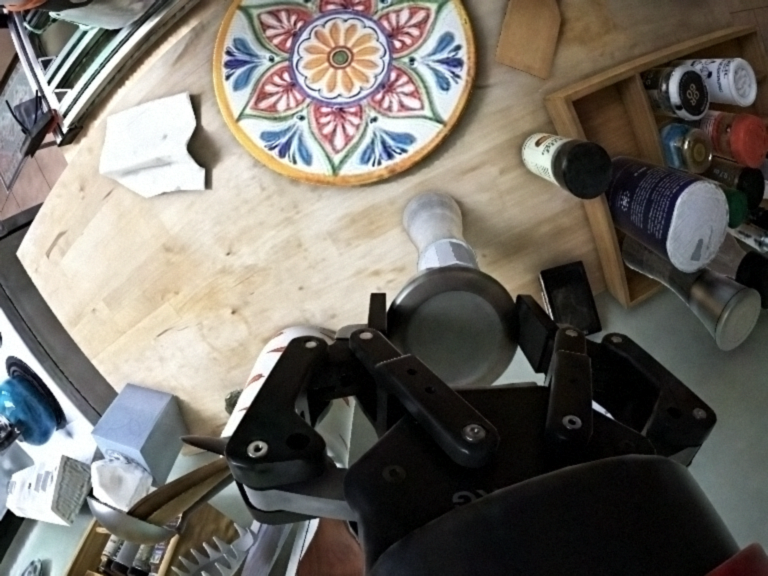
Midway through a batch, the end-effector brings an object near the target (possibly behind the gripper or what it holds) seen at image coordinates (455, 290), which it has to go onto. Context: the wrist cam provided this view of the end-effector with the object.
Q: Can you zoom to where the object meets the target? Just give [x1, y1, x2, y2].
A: [320, 190, 540, 410]
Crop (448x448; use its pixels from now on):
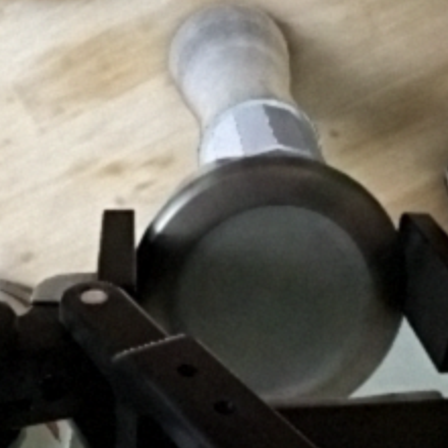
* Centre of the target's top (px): [275, 203]
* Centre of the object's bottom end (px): [237, 234]
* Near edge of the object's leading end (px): [215, 159]
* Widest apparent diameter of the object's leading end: 157 px
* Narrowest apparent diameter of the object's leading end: 150 px
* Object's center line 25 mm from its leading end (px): [249, 257]
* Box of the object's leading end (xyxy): [158, 155, 314, 308]
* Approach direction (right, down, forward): [0.03, -0.45, 0.89]
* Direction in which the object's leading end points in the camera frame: [0.01, -0.20, 0.98]
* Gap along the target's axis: 22.7 mm
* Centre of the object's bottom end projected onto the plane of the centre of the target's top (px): [230, 200]

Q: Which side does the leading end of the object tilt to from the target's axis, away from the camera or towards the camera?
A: Away

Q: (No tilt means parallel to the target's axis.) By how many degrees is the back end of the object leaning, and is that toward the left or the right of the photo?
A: 5°, toward the right.

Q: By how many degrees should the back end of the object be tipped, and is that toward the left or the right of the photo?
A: 5°, toward the left.

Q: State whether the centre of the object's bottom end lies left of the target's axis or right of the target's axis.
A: Left

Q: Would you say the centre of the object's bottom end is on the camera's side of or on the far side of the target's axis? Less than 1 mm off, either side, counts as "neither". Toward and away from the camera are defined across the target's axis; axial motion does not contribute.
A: Camera's side

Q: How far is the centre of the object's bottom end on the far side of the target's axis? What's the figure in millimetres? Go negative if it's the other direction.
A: -5.6
